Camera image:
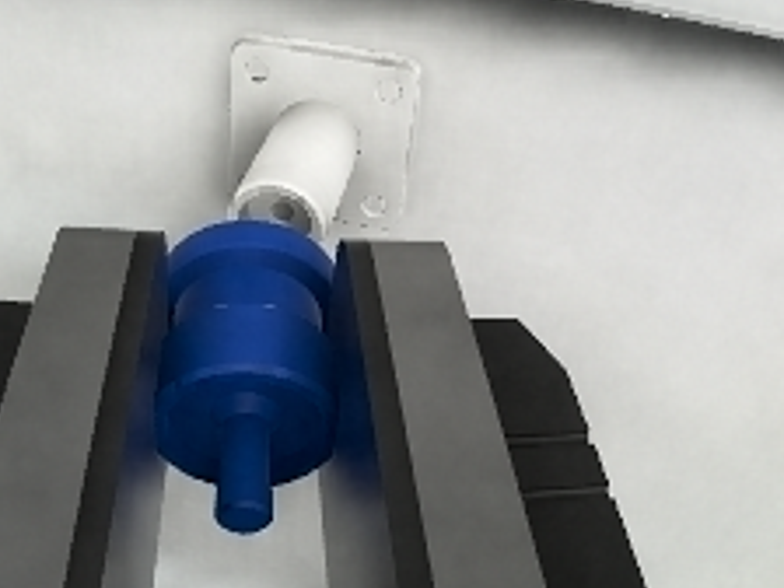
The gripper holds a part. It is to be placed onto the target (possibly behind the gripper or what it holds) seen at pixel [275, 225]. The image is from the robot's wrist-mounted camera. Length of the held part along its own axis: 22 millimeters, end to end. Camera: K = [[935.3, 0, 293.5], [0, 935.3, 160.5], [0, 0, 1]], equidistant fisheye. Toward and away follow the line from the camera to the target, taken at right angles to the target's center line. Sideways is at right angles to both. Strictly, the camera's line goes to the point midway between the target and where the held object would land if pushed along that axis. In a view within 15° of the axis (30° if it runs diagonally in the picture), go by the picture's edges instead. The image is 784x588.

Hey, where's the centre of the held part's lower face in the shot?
(248, 288)

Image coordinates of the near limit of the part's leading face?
(280, 220)

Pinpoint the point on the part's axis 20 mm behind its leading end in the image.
(244, 500)

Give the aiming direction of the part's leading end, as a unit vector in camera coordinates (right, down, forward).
[-0.02, -0.56, 0.83]

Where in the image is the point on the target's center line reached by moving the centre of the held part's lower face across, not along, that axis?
(254, 268)

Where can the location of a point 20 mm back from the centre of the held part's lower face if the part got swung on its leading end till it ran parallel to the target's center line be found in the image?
(158, 478)

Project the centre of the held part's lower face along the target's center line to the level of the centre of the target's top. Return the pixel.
(269, 245)

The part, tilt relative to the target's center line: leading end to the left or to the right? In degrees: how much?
left, 16 degrees

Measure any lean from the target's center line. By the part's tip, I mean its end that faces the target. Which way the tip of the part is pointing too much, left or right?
It points too much to the left.

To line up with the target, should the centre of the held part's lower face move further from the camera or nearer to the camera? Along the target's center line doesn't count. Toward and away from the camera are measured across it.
nearer
